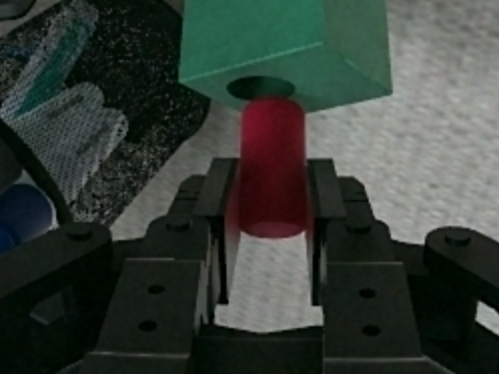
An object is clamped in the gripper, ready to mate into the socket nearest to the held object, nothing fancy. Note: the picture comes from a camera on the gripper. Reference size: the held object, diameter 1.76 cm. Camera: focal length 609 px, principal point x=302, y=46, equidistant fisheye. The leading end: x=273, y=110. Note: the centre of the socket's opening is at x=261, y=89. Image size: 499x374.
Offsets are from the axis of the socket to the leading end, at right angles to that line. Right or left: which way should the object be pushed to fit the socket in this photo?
It should be pushed to the left.

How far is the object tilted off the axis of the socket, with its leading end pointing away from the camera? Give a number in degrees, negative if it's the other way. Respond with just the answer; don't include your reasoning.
+10

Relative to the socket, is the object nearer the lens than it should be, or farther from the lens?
Farther

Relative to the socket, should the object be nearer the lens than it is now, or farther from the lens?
Nearer

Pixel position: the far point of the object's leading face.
x=272, y=125

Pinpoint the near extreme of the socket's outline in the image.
x=260, y=75

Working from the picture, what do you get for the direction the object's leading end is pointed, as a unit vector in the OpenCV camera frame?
[-0.02, -0.81, 0.58]

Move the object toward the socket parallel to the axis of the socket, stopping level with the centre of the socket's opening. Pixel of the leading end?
x=273, y=100
